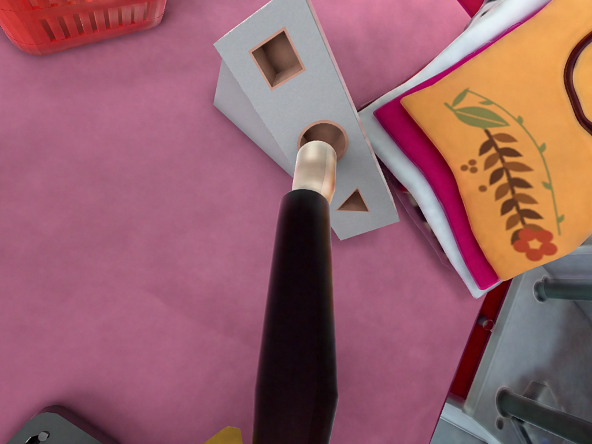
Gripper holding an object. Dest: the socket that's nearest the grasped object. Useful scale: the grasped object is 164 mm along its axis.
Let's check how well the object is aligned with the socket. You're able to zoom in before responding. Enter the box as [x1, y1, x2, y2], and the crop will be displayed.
[190, 70, 400, 280]
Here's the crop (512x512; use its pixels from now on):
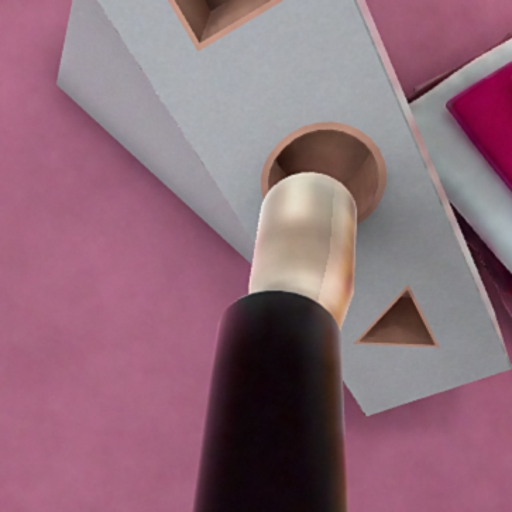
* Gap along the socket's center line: 15.7 mm
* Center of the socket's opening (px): (322, 182)
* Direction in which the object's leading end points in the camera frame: [0.06, -0.70, 0.71]

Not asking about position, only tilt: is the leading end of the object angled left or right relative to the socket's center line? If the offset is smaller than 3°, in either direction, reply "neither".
neither
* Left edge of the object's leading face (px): (260, 214)
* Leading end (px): (308, 212)

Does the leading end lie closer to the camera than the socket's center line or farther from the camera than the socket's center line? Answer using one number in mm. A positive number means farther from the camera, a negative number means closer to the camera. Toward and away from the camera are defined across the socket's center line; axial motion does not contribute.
-0.3
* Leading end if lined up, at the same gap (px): (323, 213)
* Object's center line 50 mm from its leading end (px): (305, 352)
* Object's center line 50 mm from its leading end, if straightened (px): (307, 346)

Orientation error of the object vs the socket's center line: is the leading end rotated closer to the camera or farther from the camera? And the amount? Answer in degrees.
Closer, 2°

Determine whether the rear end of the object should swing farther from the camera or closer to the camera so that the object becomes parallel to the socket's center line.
Closer
